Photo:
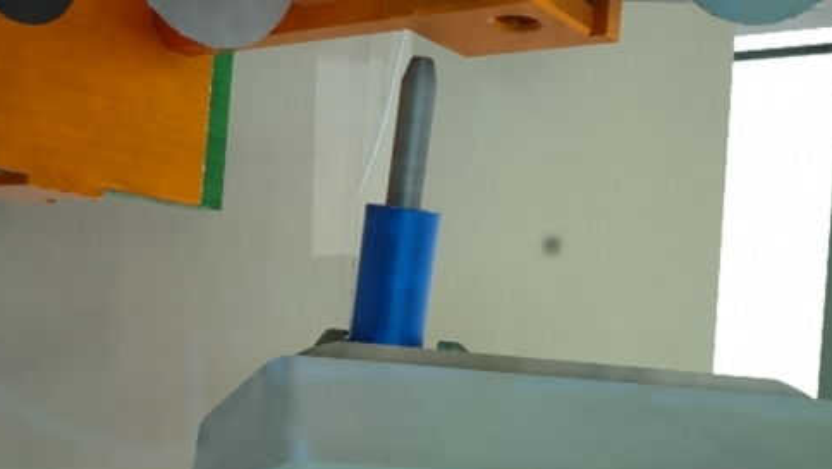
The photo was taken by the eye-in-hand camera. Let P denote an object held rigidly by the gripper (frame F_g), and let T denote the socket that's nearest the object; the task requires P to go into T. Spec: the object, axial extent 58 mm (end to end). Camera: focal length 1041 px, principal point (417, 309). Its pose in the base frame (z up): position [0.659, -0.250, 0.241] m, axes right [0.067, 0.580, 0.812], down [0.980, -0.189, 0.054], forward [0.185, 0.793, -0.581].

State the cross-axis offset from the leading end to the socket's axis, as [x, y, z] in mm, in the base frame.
[-0.2, -2.1, 18.2]
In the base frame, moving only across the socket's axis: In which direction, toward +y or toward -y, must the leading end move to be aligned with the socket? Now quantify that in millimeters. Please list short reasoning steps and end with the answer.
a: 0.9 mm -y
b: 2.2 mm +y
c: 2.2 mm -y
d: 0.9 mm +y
Move to the right ≈ 13.9 mm, along [0.15, 0.54, 0.83]
Move further from the camera ≈ -12.0 mm, along [0.19, 0.81, -0.56]
y: 13.9 × 0.54 + -12.0 × 0.81 = -2.2 mm
So: c
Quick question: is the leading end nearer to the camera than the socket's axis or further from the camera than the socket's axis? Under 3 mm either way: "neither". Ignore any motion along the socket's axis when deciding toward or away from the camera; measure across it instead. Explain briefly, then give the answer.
Leading end at (422, 57), socket at (515, 23)
Gap along the axis ≈ 3.4 mm
Pushed straight in, it lands at (424, 36)
Its miss has a component of 21.1 px further from the camera
Scale that way ≈ 1.77 px/mm
Offset = 21.1 / 1.77 = 11.9 mm
So: Further
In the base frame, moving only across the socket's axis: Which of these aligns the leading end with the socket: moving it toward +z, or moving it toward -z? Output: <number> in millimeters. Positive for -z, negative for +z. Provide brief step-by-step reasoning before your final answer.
Move to the right ≈ 13.9 mm, along [0.15, 0.54, 0.83]
Move further from the camera ≈ -12.0 mm, along [0.19, 0.81, -0.56]
z: 13.9 × 0.83 + -12.0 × -0.56 = 18.3 mm
So: -18.3
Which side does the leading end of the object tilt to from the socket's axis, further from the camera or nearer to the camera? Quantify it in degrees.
Nearer, 7 degrees
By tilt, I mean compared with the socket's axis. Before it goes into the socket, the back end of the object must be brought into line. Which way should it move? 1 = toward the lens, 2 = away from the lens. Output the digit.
1
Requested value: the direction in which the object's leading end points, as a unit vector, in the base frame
[-0.98, 0.17, 0.12]
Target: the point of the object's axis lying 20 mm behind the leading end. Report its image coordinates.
(406, 180)
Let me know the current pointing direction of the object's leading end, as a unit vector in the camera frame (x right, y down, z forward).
[0.13, -0.98, -0.12]
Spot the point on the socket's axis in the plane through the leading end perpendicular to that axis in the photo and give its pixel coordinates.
(513, 45)
